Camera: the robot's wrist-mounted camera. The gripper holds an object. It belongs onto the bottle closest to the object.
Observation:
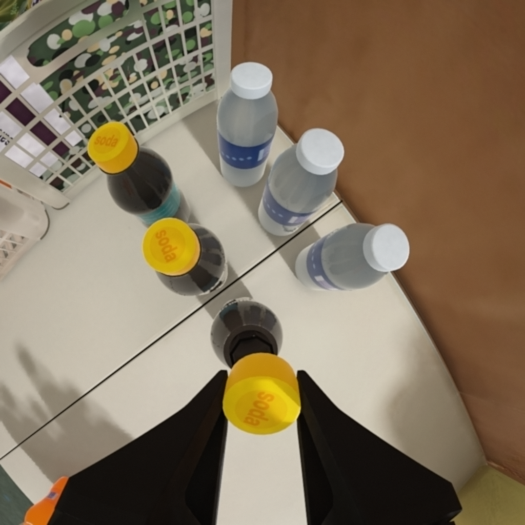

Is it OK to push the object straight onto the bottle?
Not yet. Swing the object's back end 9.8° right and 11.2° toward the camera, pivoting on its leading end. Shift the object 1.0 mm left and 4.9 mm toward the camera. Then push it straight on.
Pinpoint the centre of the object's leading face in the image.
[262, 382]
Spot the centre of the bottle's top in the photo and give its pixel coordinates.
[252, 358]
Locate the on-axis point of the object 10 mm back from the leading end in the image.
[261, 396]
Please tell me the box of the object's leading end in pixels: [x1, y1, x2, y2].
[228, 352, 295, 407]
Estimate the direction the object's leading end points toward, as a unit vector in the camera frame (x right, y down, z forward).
[0.01, -0.13, 0.99]
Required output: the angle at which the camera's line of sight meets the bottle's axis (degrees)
14.9°
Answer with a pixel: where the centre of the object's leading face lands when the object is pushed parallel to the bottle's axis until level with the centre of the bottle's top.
[257, 366]
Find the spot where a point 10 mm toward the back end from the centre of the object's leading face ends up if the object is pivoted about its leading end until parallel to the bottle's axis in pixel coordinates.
[265, 390]
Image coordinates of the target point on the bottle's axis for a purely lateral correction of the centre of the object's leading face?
[256, 372]
